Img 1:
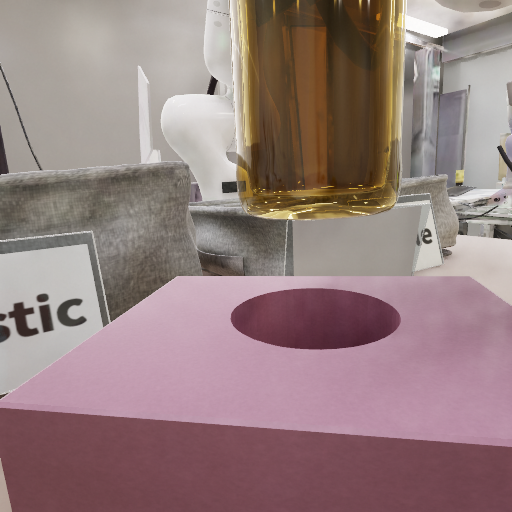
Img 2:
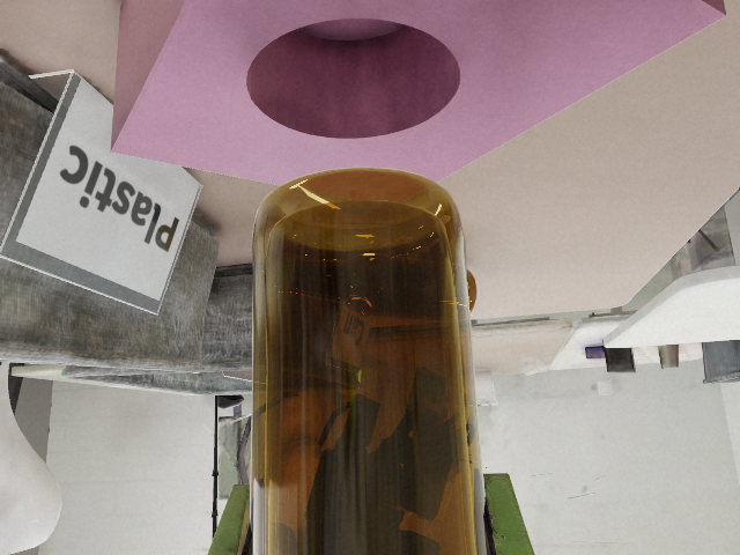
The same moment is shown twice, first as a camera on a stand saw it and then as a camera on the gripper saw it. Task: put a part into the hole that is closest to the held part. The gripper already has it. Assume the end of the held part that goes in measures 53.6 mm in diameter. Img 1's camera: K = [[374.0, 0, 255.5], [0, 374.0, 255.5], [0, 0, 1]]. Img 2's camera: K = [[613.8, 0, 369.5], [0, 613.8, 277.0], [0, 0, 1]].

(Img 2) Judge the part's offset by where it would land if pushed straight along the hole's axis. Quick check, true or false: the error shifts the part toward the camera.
True
